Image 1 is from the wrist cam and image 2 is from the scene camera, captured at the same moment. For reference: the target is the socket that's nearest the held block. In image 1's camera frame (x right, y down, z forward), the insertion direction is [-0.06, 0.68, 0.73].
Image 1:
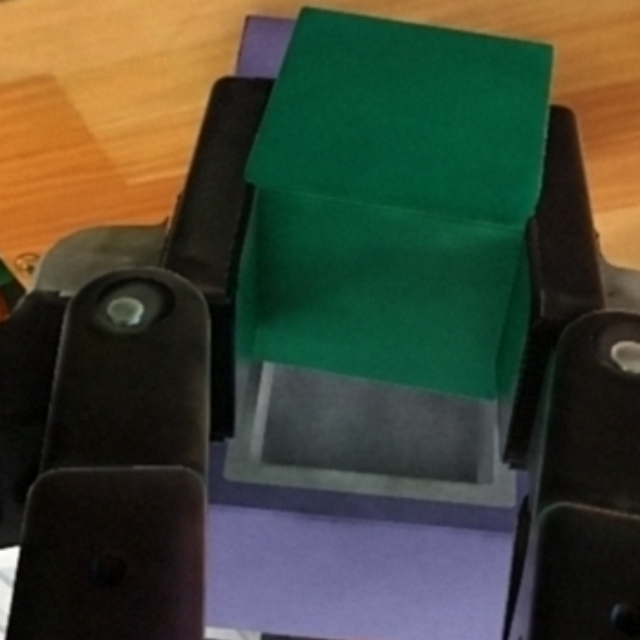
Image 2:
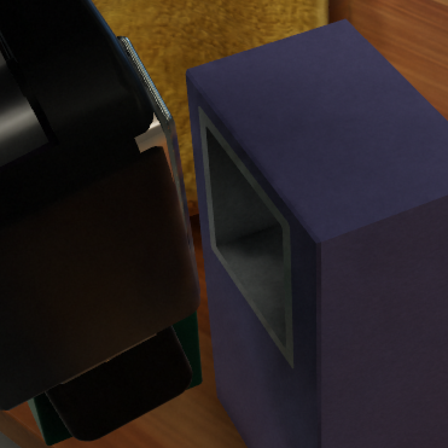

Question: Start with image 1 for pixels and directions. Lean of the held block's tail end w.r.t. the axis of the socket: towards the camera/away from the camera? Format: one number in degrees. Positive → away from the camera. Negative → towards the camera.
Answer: 1.0

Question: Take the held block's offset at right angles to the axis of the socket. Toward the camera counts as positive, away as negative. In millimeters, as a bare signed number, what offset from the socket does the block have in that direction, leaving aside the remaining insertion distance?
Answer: -1.8

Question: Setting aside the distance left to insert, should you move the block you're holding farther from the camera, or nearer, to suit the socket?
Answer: Nearer

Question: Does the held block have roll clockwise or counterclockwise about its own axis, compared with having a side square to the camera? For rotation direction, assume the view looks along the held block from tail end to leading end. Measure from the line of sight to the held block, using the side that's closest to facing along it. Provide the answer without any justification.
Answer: clockwise

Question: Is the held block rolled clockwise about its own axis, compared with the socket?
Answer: yes

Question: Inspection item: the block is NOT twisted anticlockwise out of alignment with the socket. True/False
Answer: True
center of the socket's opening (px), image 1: (379, 372)
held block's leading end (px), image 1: (389, 285)
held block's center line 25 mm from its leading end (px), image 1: (405, 135)
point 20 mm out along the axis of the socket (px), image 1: (390, 274)
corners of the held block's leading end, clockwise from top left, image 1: (295, 182), (519, 219), (496, 405), (242, 360)
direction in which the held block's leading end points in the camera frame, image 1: [-0.06, 0.70, 0.72]
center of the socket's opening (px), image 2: (246, 237)
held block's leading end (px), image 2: (165, 274)
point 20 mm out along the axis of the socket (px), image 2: (141, 276)
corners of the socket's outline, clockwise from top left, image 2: (205, 124), (282, 227), (286, 350), (216, 246)
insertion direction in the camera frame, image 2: [0.90, -0.33, 0.27]
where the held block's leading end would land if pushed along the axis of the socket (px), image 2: (246, 244)
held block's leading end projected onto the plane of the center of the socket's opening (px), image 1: (380, 361)

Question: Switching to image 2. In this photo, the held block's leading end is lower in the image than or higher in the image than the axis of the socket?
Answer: lower
